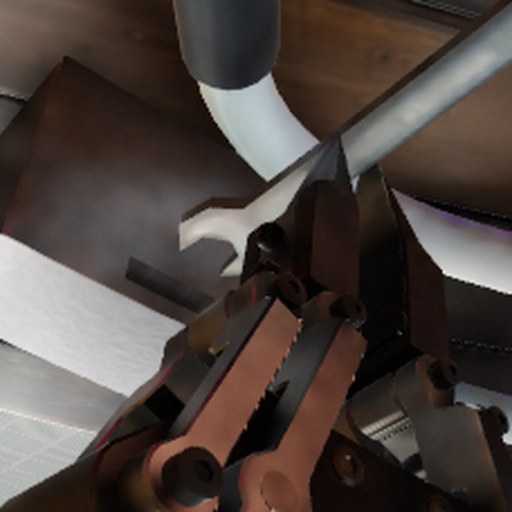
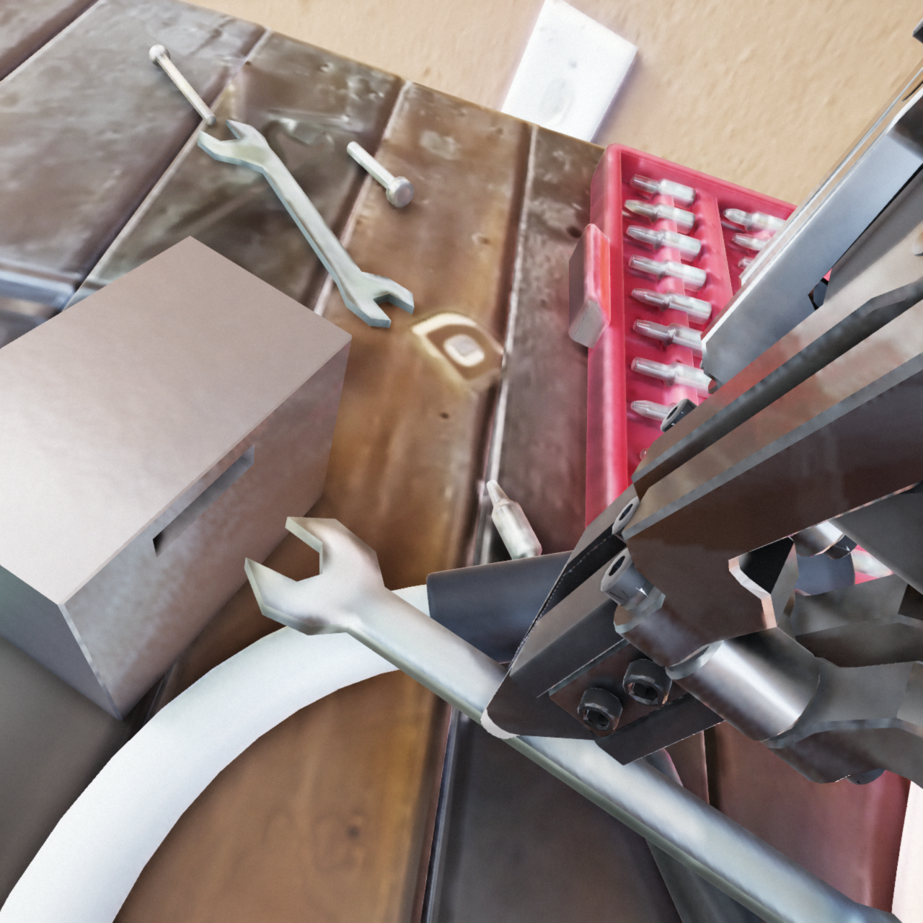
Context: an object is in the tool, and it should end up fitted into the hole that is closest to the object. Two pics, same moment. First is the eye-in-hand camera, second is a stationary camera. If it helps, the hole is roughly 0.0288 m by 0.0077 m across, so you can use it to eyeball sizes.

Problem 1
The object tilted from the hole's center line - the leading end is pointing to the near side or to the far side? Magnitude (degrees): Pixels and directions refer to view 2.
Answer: far side, 2°

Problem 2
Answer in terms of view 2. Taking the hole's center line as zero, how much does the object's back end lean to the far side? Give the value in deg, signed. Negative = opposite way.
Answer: -2

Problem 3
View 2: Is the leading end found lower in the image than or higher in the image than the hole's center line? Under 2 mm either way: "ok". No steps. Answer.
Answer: ok

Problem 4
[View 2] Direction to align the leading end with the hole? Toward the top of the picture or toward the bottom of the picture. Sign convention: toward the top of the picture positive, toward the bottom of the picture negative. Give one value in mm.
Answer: 1

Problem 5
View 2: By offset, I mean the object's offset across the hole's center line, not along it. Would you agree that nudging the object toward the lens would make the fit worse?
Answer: No

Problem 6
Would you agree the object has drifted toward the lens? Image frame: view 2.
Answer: No

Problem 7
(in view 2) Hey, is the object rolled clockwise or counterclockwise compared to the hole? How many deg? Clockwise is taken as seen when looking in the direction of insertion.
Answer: clockwise, 7°
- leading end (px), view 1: (200, 258)
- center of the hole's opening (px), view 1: (171, 288)
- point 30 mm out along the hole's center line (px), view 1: (236, 240)
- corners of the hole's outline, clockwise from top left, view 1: (129, 255), (214, 298), (212, 320), (124, 278)
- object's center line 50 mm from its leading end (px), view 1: (328, 168)
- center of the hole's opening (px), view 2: (207, 498)
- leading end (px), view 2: (266, 540)
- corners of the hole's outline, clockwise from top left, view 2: (152, 539), (254, 443), (253, 463), (156, 558)
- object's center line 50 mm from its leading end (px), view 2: (469, 681)
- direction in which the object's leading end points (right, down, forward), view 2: [-0.83, -0.54, 0.13]
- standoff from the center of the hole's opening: 14 mm
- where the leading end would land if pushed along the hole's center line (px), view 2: (209, 503)
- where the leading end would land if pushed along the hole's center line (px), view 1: (171, 280)

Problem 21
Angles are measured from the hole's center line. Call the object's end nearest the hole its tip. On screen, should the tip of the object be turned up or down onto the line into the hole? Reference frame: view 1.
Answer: down

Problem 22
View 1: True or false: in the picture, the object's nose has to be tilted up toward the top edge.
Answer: False
